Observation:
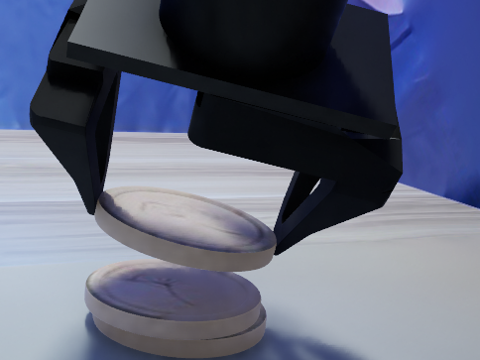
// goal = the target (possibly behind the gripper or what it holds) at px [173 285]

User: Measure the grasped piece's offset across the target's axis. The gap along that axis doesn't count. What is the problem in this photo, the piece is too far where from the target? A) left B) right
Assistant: B

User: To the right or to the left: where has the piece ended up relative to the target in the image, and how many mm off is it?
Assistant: To the right, 2 mm

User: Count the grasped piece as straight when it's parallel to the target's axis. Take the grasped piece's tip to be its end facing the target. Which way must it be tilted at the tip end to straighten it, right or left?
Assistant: right

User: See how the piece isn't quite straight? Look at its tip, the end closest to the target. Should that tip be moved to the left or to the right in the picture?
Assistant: Right

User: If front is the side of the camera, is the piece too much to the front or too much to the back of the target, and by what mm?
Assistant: Too much to the front, 4 mm.

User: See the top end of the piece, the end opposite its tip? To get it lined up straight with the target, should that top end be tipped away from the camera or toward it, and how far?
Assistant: Away from the camera, 2 degrees.

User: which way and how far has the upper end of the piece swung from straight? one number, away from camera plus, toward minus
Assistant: -2°
